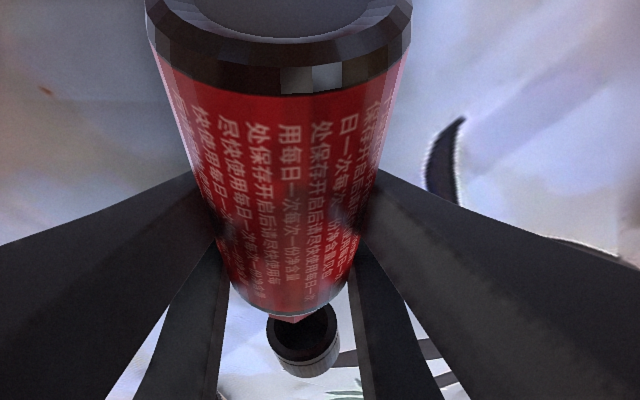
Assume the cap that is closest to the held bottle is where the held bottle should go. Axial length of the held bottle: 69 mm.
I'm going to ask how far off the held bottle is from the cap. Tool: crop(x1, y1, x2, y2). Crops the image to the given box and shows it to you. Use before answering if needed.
crop(150, 110, 420, 380)
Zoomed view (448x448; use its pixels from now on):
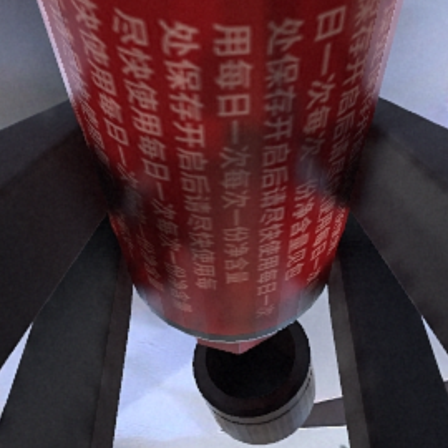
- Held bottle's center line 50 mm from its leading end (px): (227, 41)
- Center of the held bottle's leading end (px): (233, 301)
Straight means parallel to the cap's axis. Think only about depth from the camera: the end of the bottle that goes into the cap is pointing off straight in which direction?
Away from the camera
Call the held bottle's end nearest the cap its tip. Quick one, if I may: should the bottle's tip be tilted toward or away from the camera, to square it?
Toward
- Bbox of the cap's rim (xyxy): [205, 311, 295, 398]
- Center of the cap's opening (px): (250, 353)
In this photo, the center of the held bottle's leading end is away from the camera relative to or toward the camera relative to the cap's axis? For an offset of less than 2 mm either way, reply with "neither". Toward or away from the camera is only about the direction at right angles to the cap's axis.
neither
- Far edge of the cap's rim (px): (237, 314)
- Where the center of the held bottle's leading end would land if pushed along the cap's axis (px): (251, 355)
